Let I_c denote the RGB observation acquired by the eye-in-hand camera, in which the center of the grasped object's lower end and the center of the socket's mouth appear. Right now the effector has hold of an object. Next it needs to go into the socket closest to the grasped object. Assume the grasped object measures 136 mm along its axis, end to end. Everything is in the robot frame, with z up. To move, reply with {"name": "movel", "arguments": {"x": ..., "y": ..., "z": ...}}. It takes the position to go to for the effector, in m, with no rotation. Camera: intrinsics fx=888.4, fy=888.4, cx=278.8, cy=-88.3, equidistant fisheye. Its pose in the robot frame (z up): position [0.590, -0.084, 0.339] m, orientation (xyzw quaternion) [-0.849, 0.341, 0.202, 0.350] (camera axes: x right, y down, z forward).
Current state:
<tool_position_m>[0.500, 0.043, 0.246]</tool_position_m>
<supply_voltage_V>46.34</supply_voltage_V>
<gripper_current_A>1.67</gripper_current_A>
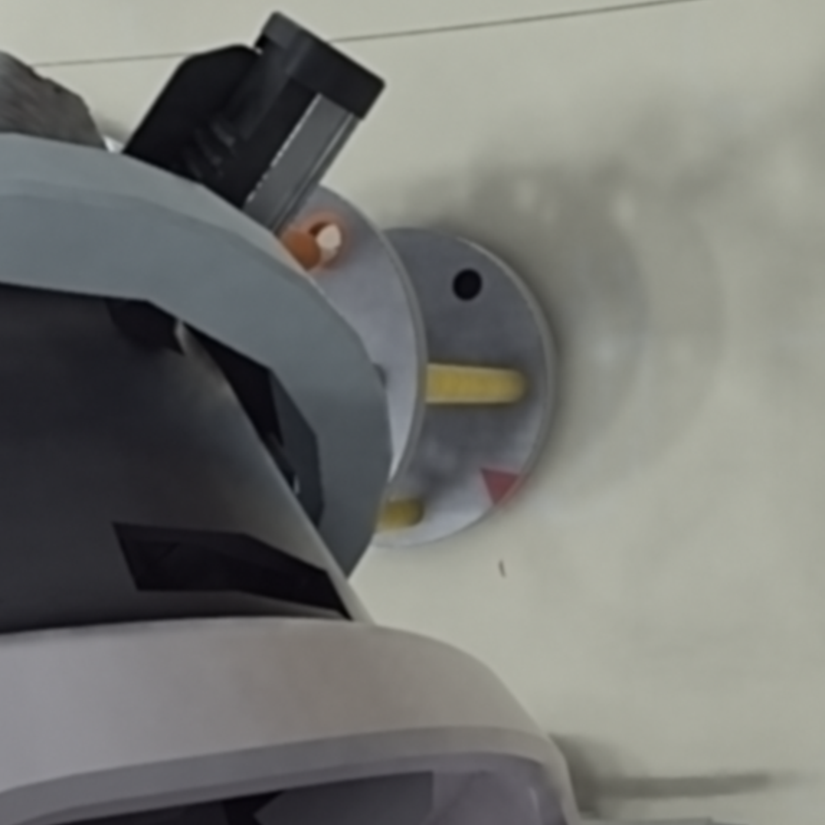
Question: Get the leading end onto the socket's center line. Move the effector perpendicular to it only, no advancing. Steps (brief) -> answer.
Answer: Now at [0.500, 0.043, 0.246]
Move by [0.003, 0.004, 0.000]
x: 0.500 + 0.003 = 0.503
y: 0.043 + 0.004 = 0.047
z: 0.246 + 0.000 = 0.246
=> {"name": "movel", "arguments": {"x": 0.503, "y": 0.047, "z": 0.246}}
